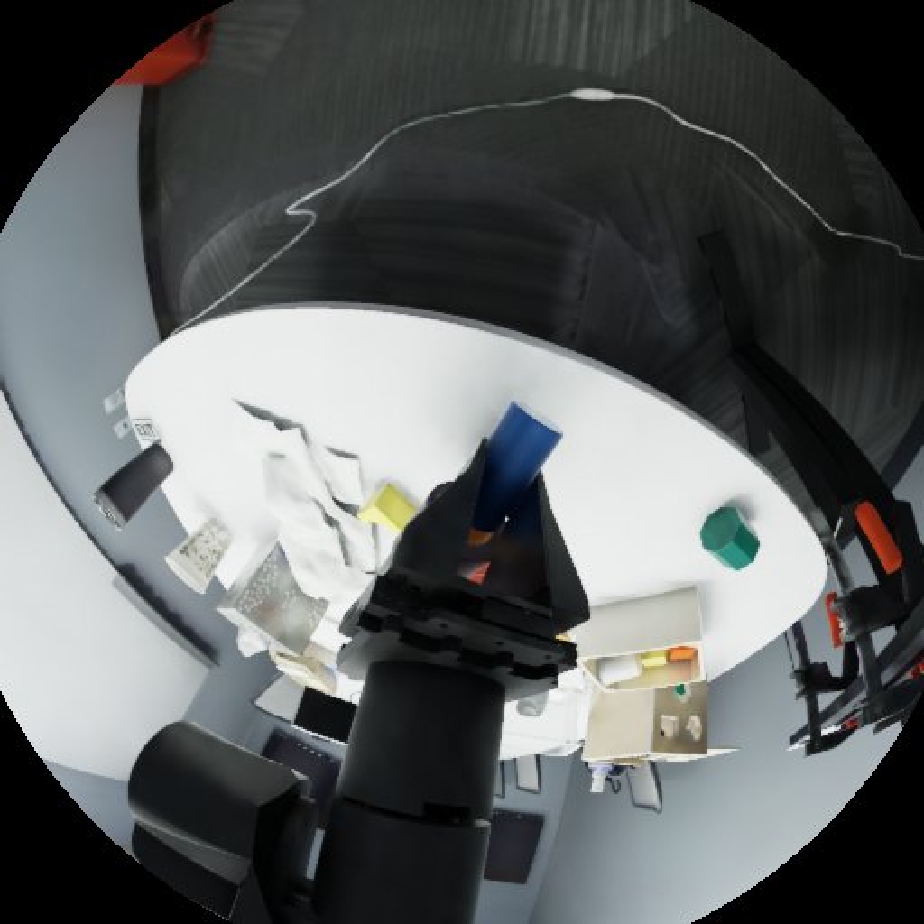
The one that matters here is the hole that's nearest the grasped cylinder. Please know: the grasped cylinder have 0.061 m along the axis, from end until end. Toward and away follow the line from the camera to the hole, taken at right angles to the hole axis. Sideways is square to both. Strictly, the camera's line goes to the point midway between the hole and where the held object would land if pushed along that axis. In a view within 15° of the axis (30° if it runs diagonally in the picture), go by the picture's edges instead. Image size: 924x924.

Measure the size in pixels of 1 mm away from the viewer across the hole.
1.3

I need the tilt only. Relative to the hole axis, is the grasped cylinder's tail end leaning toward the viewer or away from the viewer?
away

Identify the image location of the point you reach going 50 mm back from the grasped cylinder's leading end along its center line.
(527, 435)

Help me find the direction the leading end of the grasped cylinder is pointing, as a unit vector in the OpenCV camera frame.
[-0.49, 0.80, 0.35]

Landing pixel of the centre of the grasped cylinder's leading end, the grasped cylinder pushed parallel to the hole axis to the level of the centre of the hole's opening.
(466, 521)

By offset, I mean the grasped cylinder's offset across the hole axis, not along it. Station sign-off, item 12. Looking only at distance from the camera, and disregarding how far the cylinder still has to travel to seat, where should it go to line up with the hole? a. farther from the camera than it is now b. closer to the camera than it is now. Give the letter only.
a

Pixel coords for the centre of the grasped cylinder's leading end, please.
(474, 514)

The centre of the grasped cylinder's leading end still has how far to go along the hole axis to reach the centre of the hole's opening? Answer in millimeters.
8.3 mm

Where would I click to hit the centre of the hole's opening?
(469, 519)

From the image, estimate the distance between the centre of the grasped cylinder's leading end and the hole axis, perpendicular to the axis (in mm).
2.6 mm
